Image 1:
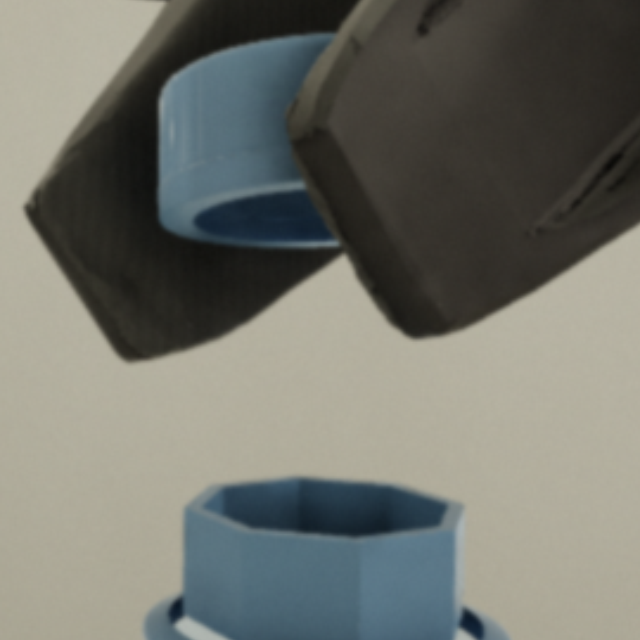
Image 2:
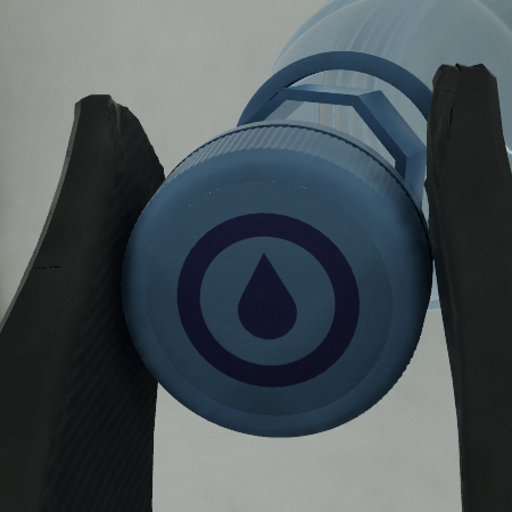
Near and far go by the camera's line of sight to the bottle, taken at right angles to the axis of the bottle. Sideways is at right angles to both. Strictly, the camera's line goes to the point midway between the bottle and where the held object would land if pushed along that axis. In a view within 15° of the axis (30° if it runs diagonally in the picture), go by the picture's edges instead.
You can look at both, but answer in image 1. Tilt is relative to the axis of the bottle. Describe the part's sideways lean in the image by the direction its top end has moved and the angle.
Left, 3°
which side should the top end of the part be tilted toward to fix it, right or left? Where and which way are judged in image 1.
right
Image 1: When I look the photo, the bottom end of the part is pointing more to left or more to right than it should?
right
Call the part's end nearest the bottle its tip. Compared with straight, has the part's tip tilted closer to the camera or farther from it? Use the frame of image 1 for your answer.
Closer to the camera.
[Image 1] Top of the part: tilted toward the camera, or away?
Away
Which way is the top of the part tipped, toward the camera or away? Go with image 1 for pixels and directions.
away
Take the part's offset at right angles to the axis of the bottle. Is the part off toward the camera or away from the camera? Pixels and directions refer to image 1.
away from the camera
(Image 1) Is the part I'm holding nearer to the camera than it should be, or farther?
It's farther than it should be.
